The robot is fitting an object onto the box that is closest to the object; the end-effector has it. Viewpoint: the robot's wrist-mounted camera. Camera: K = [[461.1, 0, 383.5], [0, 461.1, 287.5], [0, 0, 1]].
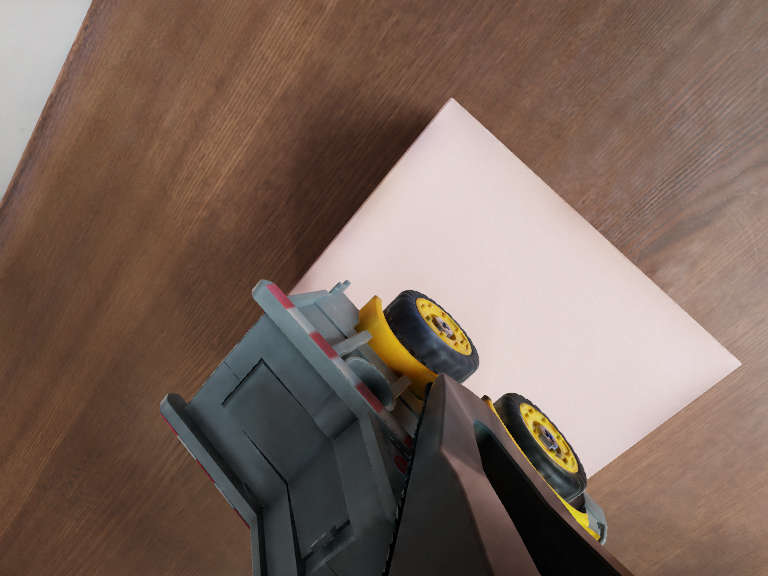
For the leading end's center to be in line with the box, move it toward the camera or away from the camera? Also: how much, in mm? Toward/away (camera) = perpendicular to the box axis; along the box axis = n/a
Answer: away, 14.3 mm
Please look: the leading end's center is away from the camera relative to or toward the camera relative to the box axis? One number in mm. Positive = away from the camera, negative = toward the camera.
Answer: -14.3
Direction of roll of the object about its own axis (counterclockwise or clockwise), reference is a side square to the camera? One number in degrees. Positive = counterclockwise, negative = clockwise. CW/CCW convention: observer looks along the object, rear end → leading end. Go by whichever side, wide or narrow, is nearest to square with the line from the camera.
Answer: -14
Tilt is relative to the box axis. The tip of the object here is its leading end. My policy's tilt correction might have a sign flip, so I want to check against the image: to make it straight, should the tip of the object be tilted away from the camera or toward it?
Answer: The tip should be tilted toward the camera.
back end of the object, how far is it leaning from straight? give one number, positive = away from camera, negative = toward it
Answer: -8°
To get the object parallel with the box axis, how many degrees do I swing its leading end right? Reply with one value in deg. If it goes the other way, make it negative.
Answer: -11
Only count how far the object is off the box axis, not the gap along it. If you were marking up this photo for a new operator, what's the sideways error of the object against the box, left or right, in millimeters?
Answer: Left, 8.5 mm
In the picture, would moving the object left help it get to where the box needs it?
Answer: No
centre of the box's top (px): [459, 365]
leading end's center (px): [434, 422]
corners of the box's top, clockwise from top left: [451, 95], [744, 364], [466, 570], [227, 366]
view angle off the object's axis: 26 degrees
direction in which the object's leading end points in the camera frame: [0.35, -0.10, 0.93]
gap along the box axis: 79.3 mm
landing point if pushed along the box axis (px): [444, 337]
